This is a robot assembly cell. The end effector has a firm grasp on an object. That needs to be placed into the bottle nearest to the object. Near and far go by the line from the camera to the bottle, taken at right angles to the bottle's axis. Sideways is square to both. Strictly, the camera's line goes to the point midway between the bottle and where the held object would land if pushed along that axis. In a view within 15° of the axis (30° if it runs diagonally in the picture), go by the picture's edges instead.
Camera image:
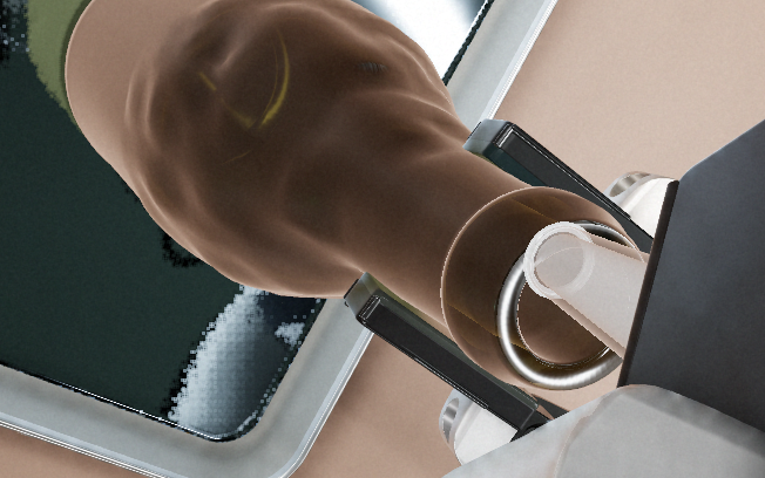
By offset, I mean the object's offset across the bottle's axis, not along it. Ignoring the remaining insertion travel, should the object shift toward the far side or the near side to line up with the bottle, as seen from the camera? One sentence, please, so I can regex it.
It should shift toward the far side.
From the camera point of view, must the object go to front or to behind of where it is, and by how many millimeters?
To behind, 8.8 mm
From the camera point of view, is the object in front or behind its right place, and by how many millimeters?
In front, 8.8 mm
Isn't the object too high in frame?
Yes
